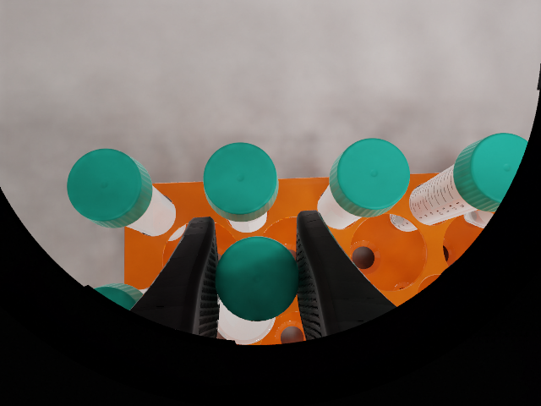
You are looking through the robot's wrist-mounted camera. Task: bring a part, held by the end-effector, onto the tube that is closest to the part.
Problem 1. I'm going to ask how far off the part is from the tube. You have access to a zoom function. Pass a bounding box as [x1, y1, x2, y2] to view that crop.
[140, 150, 350, 360]
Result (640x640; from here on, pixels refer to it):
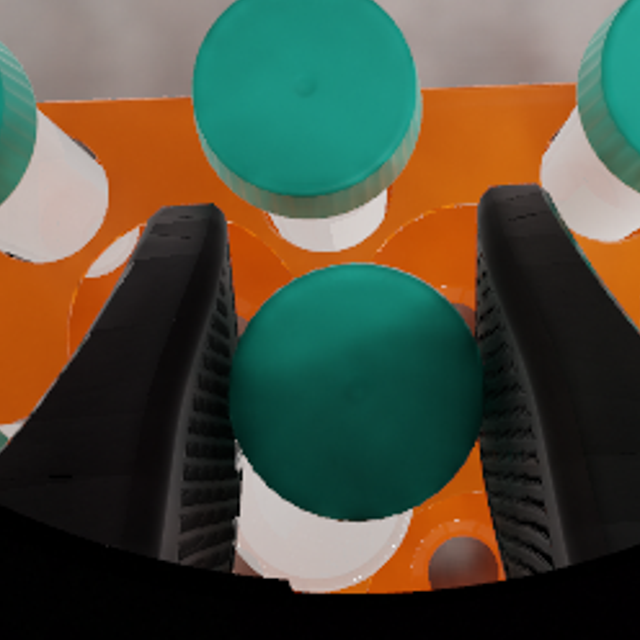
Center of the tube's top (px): (317, 492)
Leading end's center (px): (358, 390)
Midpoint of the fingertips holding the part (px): (353, 270)
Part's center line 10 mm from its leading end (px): (356, 390)
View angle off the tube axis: 3.8 deg
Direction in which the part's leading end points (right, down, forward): [-0.01, 0.14, 0.99]
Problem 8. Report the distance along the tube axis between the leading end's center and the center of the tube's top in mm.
Unclear from nearly end-on: about 0 to 12 mm. A side view would help.
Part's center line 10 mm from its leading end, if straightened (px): (357, 389)
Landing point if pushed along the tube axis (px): (358, 390)
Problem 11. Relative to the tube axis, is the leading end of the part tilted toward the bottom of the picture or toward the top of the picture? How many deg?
Up, 0.6 deg
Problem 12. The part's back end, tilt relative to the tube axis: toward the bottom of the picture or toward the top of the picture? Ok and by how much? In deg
Down, 0.6 deg
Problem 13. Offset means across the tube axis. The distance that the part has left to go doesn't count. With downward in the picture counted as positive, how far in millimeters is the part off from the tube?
-8.6 mm
